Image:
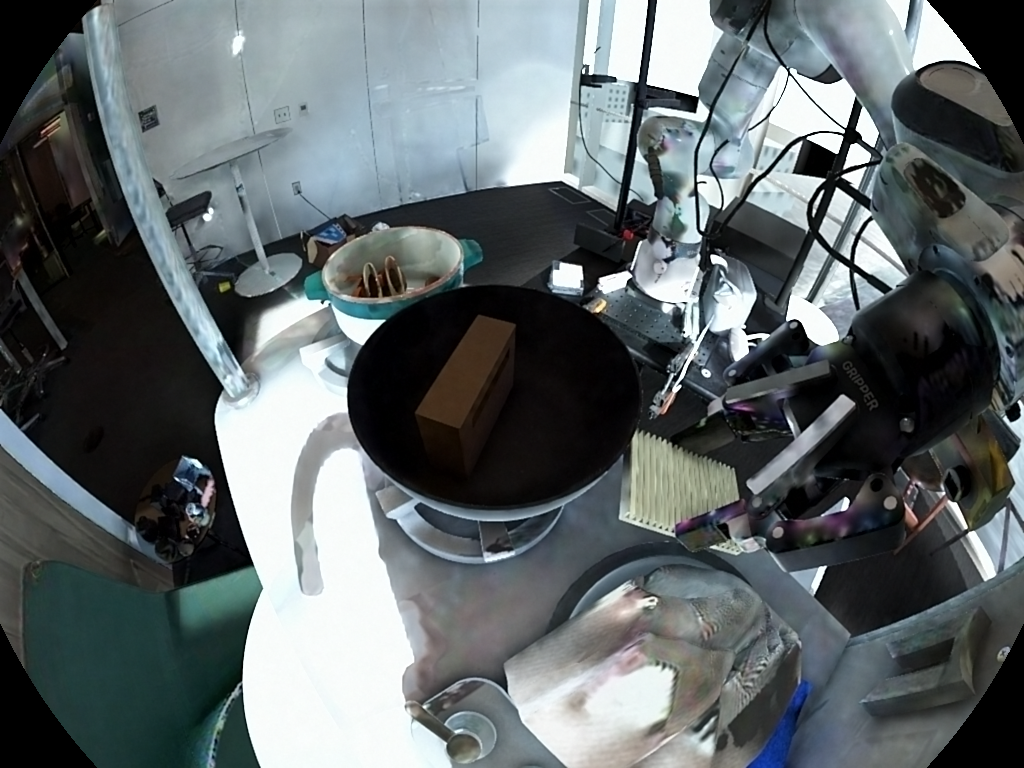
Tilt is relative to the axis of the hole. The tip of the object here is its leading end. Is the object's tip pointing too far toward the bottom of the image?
No

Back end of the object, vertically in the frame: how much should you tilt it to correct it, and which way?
4.9°, up

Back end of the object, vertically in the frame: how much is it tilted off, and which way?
4.9°, down

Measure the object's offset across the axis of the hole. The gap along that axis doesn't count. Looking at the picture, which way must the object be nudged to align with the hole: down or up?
Up

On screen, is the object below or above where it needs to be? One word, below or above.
below

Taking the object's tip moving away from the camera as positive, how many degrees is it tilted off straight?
-13.7°

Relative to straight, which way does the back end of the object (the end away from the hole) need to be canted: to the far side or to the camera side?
Camera side

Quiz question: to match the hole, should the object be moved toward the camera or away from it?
Away from it

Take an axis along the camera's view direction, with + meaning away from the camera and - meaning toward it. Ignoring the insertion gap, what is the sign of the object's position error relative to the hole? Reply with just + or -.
-
